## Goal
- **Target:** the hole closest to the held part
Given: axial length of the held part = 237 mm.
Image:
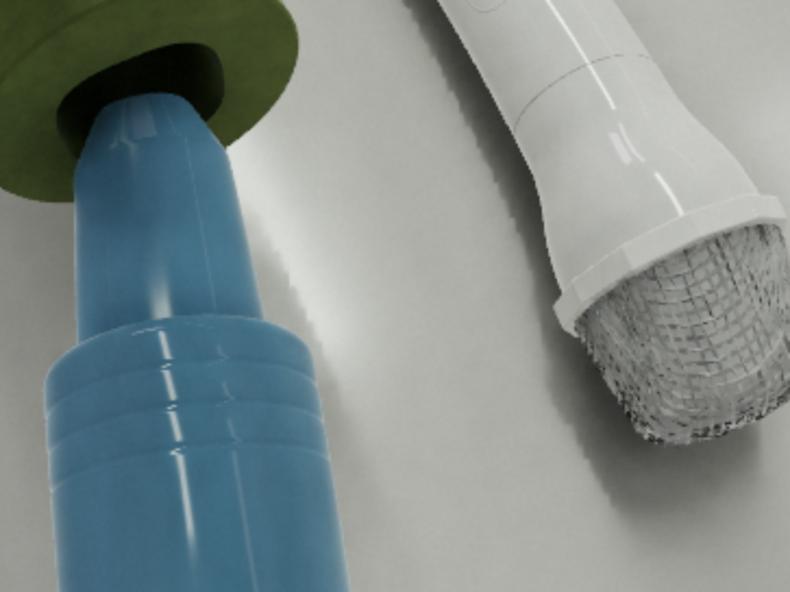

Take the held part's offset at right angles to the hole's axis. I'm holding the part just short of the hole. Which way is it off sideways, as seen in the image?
Left.
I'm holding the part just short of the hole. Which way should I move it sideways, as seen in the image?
Right.
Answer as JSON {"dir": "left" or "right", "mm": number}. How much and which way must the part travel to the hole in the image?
{"dir": "right", "mm": 1}
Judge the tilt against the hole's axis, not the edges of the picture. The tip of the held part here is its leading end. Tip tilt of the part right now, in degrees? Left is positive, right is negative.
-14.1°
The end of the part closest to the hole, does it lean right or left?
It leans right.
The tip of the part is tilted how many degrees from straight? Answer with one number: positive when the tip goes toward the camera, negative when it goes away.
-6.9°
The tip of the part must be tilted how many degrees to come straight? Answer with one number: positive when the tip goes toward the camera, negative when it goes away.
+6.9°
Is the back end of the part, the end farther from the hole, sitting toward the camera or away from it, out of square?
Toward the camera
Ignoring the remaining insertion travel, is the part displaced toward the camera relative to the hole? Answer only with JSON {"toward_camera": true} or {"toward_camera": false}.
{"toward_camera": false}
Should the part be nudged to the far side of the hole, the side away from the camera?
No
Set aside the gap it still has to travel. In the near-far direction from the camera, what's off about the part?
It's too far from the camera.
